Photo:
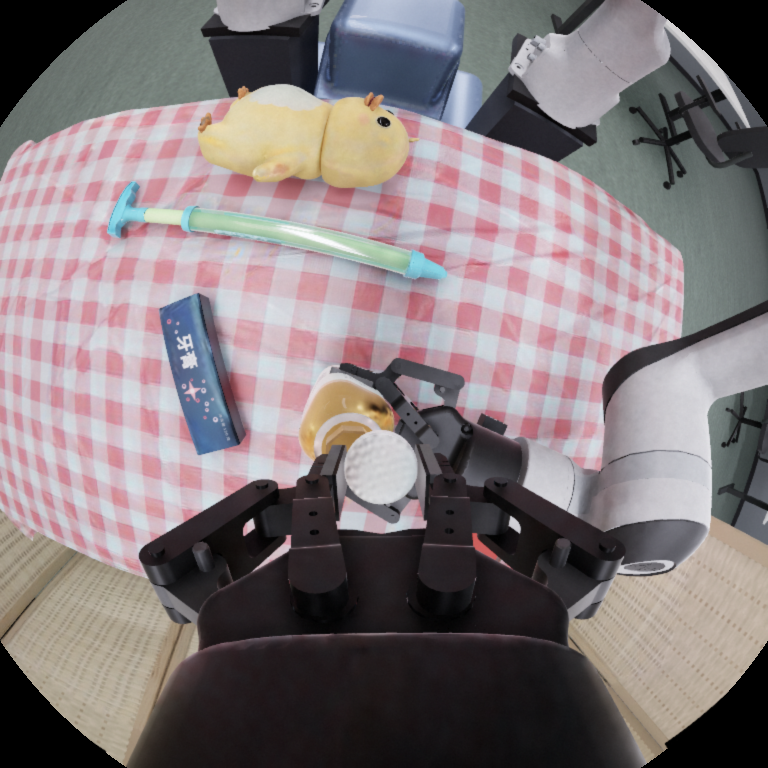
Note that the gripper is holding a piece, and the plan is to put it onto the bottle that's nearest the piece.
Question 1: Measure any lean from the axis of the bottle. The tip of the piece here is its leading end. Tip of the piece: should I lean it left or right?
Left.

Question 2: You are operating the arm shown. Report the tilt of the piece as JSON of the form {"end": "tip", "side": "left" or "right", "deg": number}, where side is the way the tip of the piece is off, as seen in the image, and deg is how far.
{"end": "tip", "side": "right", "deg": 5}

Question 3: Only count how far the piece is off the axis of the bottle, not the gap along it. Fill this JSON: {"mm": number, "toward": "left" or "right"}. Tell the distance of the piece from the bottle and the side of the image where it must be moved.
{"mm": 13, "toward": "left"}

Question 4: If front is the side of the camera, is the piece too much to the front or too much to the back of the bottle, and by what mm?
Too much to the back, 4 mm.

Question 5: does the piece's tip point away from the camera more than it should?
yes

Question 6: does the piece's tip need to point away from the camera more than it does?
no

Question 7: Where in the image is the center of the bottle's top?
(351, 455)

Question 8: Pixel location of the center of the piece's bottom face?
(380, 464)

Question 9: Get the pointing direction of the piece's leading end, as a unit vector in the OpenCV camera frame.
[-0.01, 0.07, 1.00]

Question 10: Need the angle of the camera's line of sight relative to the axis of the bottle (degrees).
22 degrees

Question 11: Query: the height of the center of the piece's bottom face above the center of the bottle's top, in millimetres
14 mm

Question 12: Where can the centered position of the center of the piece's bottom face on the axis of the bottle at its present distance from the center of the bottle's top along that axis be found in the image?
(353, 465)

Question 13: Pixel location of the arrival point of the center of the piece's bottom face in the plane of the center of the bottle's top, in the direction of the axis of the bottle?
(376, 454)

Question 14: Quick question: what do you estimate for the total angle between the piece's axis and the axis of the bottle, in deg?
16 degrees
